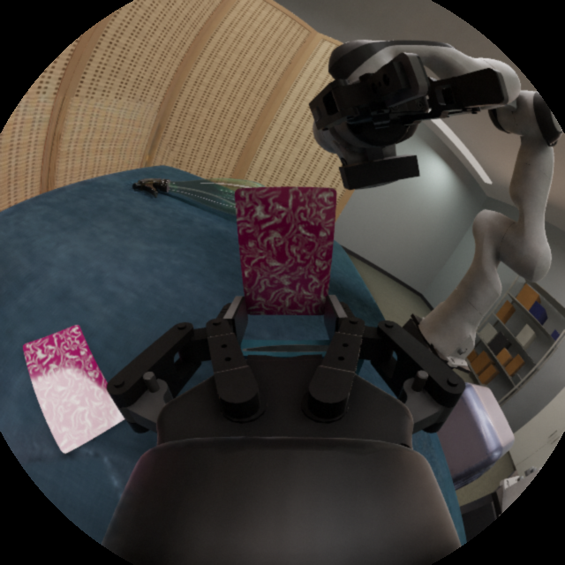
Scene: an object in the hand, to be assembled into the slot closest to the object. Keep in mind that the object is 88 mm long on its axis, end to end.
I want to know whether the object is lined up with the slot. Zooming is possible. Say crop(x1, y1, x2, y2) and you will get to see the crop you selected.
crop(130, 170, 420, 460)
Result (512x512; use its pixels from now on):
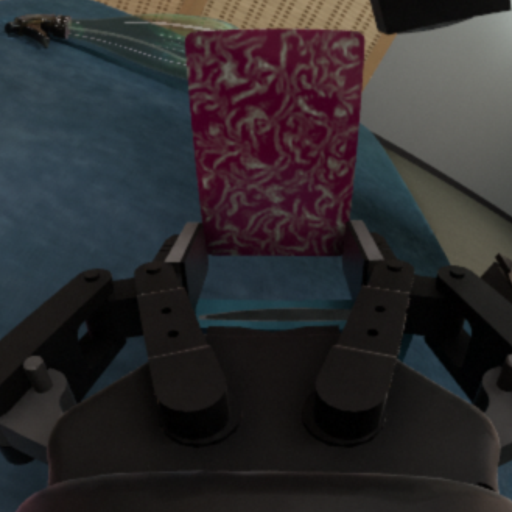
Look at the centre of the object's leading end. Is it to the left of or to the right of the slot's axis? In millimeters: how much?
left, 7.4 mm
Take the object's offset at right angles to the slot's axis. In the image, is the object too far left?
Yes
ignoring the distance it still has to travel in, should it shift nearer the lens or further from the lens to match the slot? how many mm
nearer the lens, 29.9 mm
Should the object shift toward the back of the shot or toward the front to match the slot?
Toward the front
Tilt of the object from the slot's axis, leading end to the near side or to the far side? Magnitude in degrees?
near side, 0.5 degrees
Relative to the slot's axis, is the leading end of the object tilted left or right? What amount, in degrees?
right, 0.1 degrees
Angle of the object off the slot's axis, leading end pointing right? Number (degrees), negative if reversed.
+0.1
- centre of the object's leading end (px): (275, 255)
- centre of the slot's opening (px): (293, 314)
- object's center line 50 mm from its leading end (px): (275, 140)
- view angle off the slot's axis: 42.1 degrees
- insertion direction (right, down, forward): [0.01, 0.86, 0.51]
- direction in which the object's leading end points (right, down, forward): [0.01, 0.86, 0.50]
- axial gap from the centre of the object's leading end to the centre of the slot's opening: 2.2 mm
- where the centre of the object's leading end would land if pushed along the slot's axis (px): (275, 259)
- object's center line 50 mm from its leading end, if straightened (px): (275, 140)
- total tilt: 0.5 degrees
